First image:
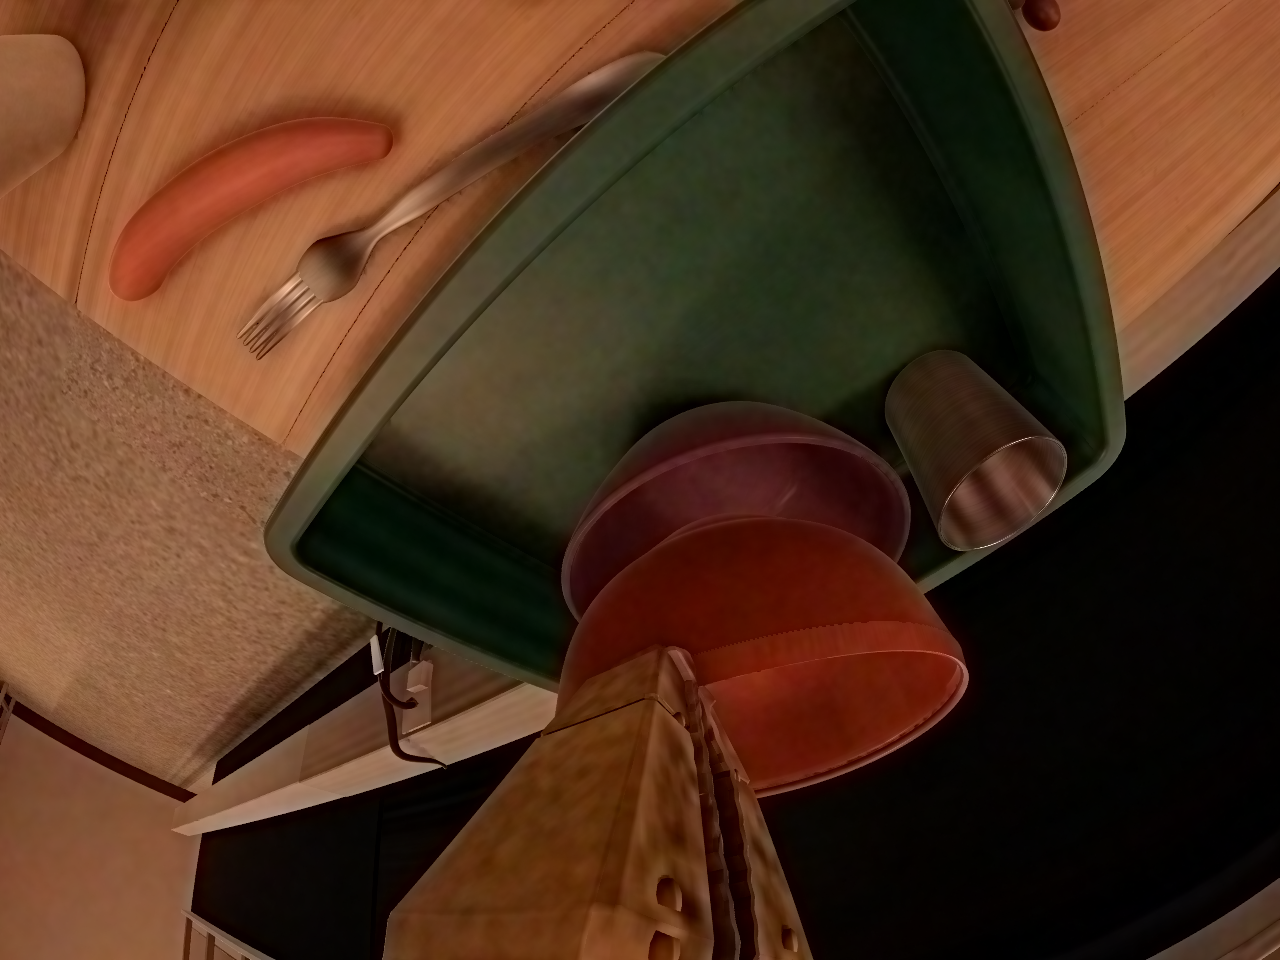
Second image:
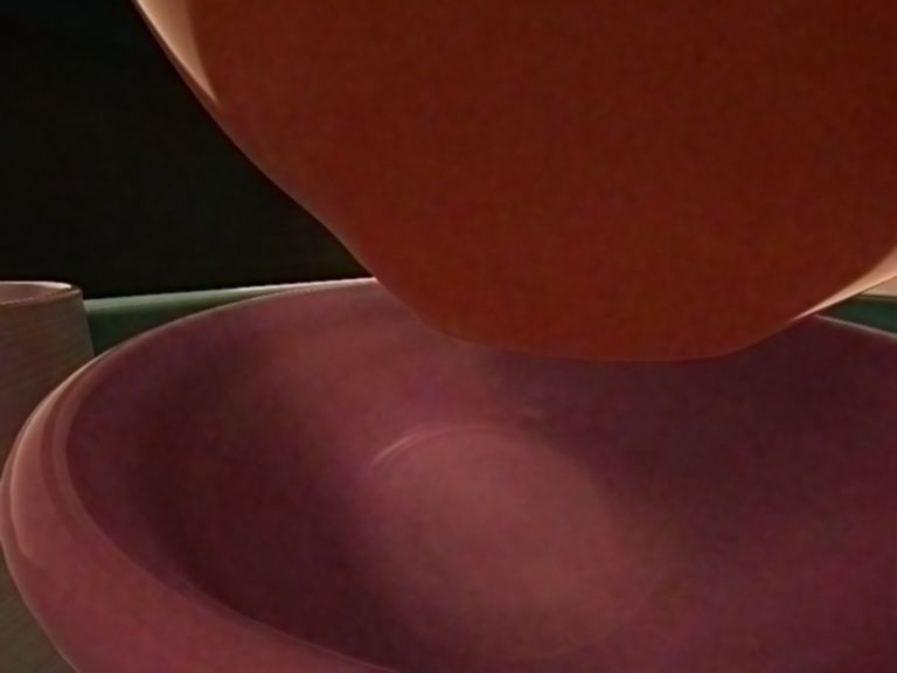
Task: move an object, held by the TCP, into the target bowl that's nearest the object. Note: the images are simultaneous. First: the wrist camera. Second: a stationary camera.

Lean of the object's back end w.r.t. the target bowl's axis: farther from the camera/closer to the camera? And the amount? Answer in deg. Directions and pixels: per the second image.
Farther, 1°
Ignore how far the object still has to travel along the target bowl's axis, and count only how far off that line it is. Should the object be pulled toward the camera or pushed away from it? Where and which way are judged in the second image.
pushed
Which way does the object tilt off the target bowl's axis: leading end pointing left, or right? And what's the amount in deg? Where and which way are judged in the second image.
0°
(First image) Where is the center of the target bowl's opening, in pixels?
[744, 577]
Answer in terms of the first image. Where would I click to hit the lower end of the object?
[724, 563]
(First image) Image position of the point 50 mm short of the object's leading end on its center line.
[750, 671]
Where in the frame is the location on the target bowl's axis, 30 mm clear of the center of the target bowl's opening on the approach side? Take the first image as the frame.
[759, 635]
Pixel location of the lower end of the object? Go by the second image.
[556, 311]
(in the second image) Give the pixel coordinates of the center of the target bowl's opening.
[499, 308]
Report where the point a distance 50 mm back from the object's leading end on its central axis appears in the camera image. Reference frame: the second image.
[582, 34]
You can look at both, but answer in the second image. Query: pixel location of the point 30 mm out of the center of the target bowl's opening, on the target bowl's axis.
[505, 185]
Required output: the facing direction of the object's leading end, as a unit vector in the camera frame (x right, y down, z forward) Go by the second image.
[0.00, 0.96, 0.28]
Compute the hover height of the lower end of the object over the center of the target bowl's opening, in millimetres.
2 mm
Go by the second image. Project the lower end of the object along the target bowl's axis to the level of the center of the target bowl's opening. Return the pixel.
[555, 321]
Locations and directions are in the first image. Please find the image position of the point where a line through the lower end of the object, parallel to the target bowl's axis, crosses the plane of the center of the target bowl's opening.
[723, 559]
